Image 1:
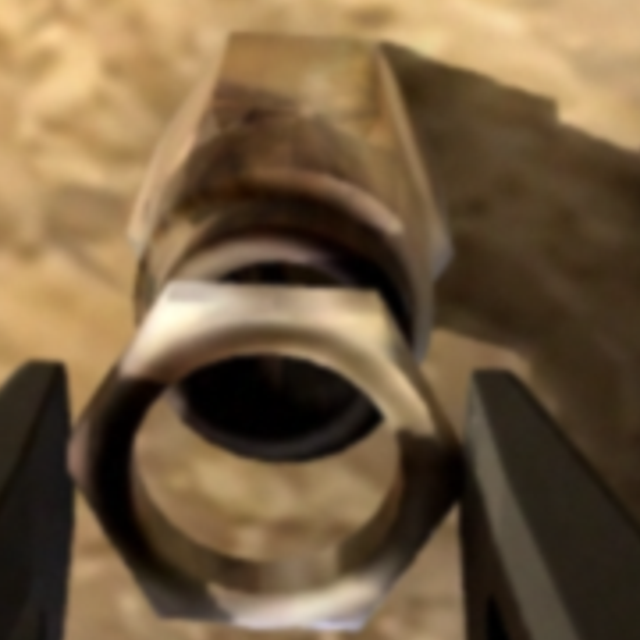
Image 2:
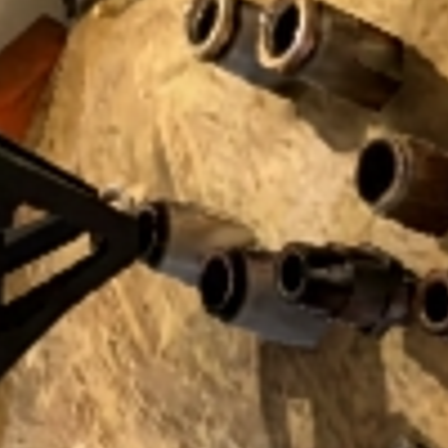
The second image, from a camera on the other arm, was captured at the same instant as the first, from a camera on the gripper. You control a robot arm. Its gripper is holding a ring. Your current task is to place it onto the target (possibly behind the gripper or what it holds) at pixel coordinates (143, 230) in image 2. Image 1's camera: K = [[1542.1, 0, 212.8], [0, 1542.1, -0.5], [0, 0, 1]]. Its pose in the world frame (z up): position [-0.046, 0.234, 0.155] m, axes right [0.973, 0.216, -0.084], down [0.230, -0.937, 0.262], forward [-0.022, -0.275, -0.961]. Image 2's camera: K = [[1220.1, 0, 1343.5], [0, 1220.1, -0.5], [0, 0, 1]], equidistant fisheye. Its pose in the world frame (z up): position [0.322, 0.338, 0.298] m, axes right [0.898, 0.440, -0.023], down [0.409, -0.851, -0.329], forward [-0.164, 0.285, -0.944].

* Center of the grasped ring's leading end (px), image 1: (266, 445)
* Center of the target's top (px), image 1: (279, 346)
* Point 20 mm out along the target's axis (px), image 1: (266, 489)
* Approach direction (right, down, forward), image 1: [0.08, -0.26, 0.96]
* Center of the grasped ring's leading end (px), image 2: (116, 228)
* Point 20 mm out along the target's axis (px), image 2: (99, 218)
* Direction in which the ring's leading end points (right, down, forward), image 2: [-0.01, 0.33, 0.95]
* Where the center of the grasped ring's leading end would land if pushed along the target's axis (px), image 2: (141, 235)
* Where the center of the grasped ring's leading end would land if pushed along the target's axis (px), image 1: (274, 367)

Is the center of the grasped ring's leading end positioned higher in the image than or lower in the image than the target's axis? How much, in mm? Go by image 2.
2 mm lower

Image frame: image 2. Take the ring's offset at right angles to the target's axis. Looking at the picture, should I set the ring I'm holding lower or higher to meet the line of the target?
higher

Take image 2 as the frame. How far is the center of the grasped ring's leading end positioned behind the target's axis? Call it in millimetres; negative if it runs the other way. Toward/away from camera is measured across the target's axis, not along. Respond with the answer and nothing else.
1

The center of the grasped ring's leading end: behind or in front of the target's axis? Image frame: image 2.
Behind

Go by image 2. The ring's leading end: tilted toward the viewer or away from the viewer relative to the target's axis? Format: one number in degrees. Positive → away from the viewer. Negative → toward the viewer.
2
